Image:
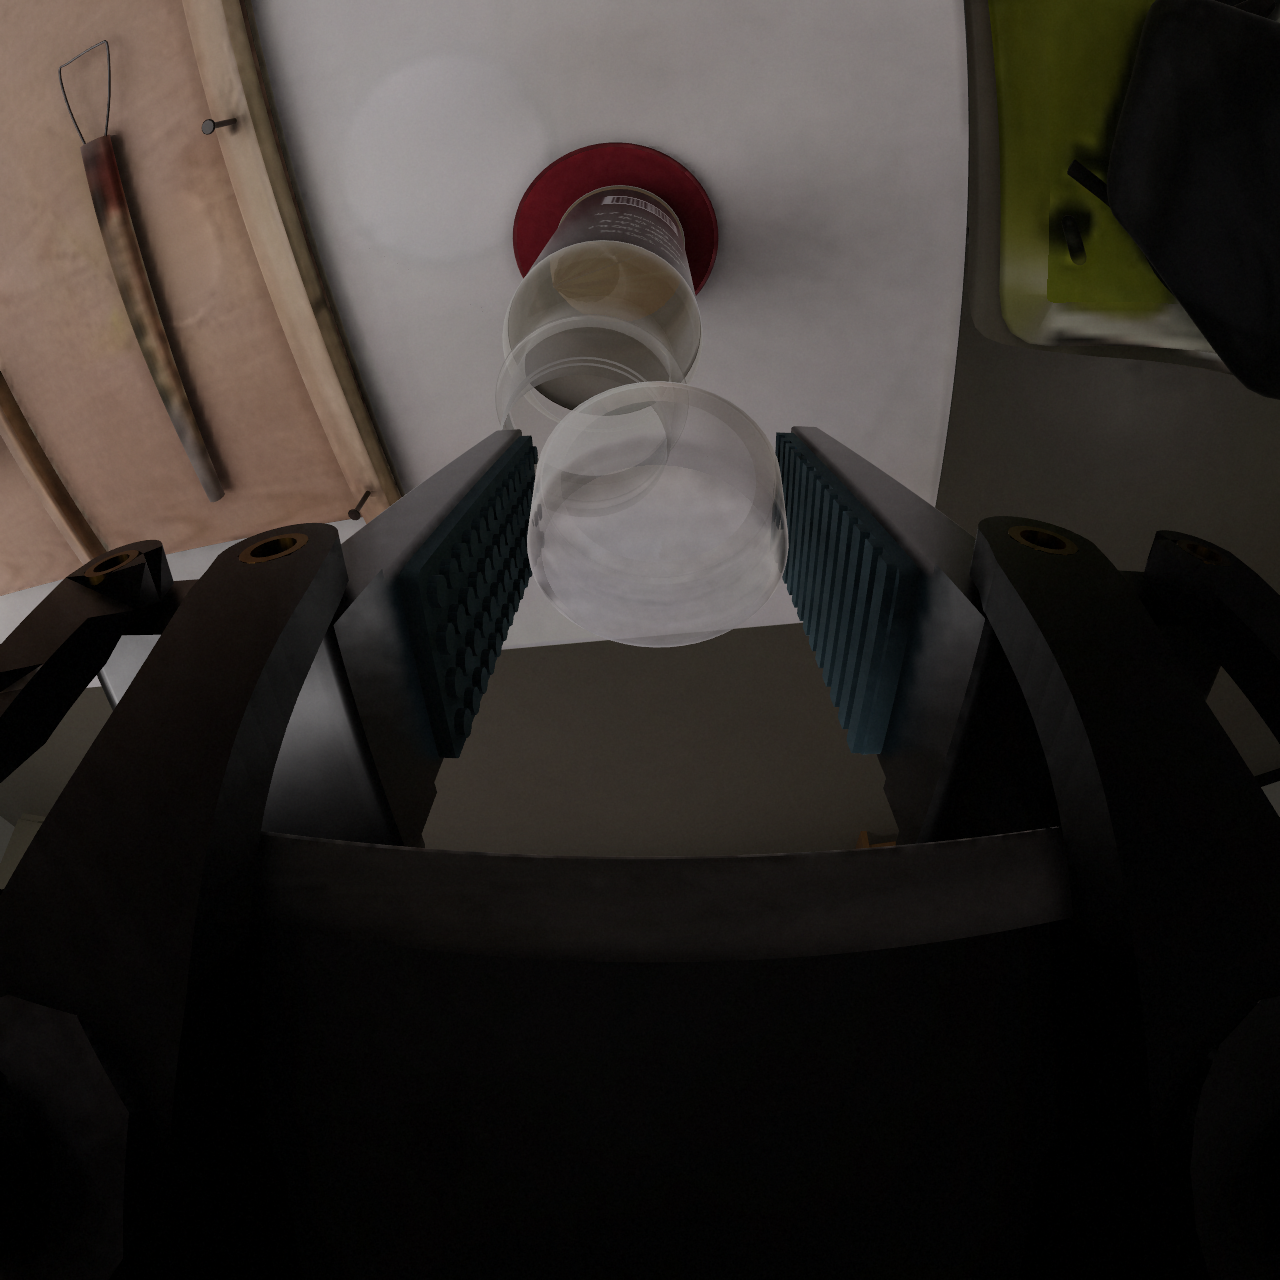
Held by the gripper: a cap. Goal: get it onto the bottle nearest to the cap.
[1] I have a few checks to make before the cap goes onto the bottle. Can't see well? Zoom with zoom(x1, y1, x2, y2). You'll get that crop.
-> zoom(350, 100, 920, 670)
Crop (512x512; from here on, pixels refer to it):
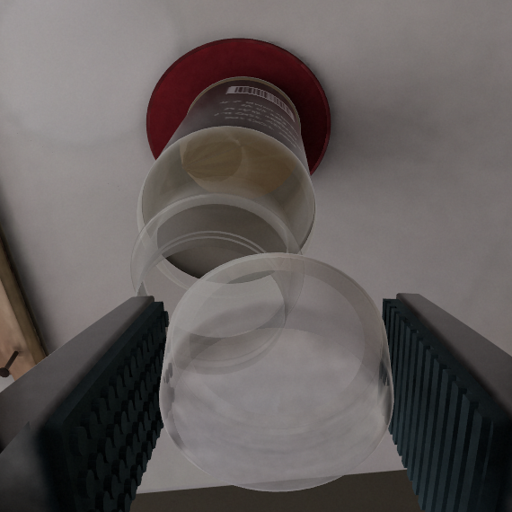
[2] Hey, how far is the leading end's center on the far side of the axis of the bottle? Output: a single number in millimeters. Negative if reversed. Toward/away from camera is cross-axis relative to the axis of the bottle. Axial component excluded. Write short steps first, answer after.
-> Leading end at (276, 348), bottle at (210, 308)
Gap along the axis ≈ 16.2 mm
Pushed straight on, it lands at (276, 307)
Its miss has a component of 5.1 px towards the camera
Scale that way ≈ 3.96 px/mm
Offset = 5.1 / 3.96 = 1.3 mm
=> -1.3
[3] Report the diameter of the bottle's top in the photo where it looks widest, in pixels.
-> 153
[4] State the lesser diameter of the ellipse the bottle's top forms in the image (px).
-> 130
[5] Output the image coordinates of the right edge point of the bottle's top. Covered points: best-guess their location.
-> (288, 313)
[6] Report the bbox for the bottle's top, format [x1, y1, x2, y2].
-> [134, 238, 287, 368]
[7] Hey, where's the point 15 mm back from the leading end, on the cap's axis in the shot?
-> (276, 397)
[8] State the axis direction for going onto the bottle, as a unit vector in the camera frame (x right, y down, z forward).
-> [0.01, -0.74, 0.67]
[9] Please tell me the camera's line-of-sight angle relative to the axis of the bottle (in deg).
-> 30
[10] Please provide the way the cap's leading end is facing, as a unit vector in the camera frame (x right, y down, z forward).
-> [0.03, -0.74, 0.67]
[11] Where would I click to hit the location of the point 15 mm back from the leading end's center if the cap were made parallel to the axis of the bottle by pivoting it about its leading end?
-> (277, 397)
